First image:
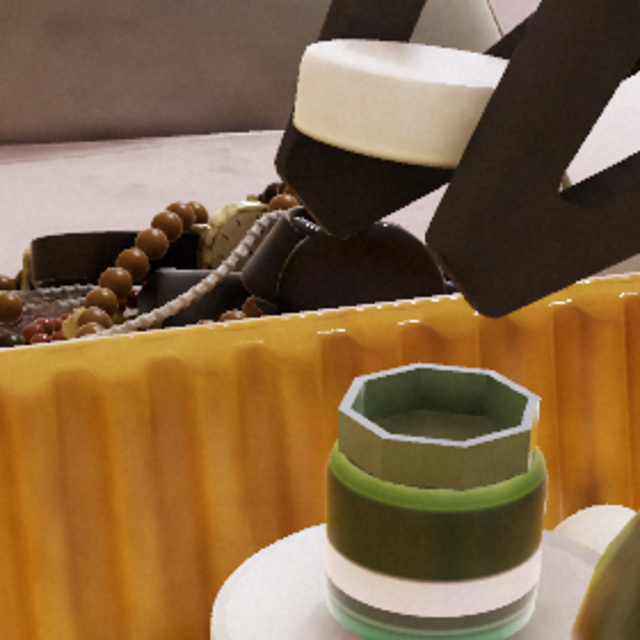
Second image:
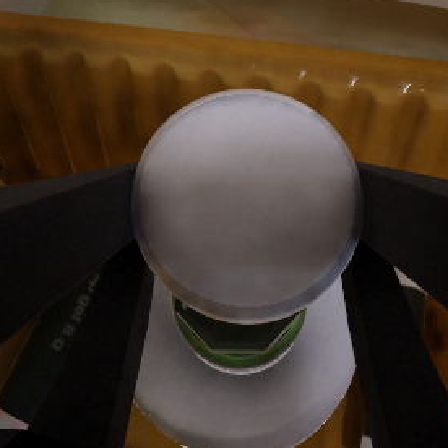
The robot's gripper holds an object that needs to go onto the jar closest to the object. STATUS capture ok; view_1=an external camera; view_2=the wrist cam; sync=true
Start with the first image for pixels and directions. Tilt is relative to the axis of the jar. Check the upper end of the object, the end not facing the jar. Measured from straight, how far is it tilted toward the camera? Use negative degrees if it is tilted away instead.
-4°
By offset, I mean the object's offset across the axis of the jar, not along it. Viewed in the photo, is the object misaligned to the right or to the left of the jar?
Left
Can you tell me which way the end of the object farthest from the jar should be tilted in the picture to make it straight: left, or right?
Left
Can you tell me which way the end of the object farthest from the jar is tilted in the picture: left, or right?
Right
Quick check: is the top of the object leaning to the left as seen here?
No.
